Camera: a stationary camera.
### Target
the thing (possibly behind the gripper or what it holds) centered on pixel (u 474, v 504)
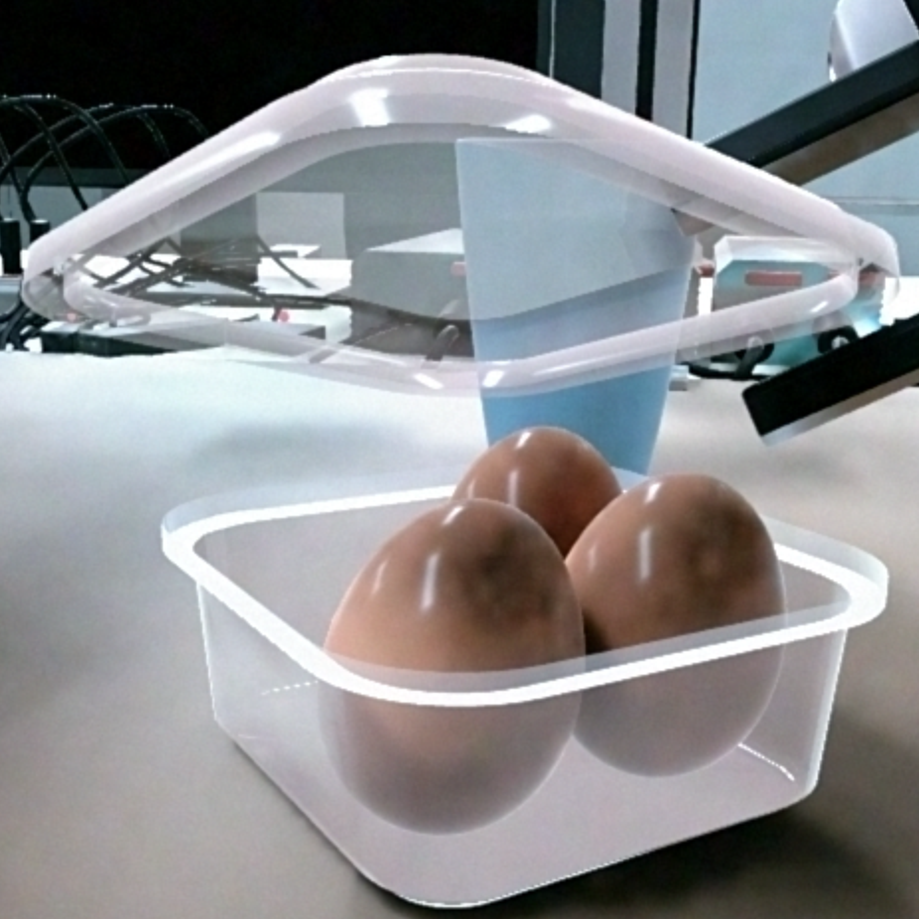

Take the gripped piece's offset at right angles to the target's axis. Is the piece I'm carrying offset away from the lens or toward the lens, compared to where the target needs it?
It's offset toward the lens.
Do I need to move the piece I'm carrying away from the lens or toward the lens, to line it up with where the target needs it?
I need to move it away from the lens.
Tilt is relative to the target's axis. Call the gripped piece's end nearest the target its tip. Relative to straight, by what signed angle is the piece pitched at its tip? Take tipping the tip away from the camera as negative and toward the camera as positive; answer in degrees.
+22.3°
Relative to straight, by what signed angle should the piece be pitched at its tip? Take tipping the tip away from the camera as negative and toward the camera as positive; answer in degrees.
-22.3°
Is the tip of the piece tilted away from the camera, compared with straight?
No
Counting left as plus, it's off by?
4 mm
